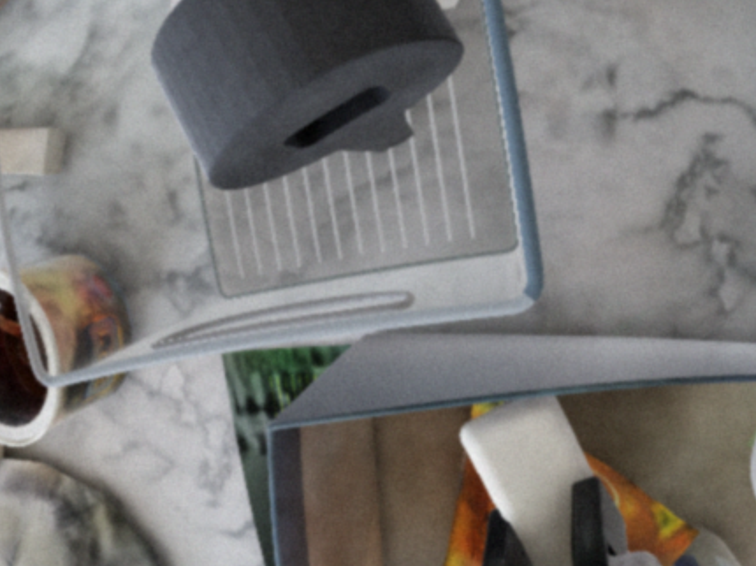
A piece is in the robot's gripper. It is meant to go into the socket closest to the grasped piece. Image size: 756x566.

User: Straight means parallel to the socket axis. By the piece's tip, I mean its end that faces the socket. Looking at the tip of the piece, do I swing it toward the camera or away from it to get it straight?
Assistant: Toward

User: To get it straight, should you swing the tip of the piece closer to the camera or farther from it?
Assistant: closer

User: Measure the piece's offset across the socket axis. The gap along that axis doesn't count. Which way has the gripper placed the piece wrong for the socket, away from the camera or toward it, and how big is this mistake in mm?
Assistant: Toward the camera, 18.7 mm.

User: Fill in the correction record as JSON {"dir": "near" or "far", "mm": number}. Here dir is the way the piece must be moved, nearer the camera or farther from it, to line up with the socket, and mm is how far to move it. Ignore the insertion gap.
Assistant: {"dir": "far", "mm": 18.7}

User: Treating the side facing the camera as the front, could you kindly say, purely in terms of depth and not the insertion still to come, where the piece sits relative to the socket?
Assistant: In front of it
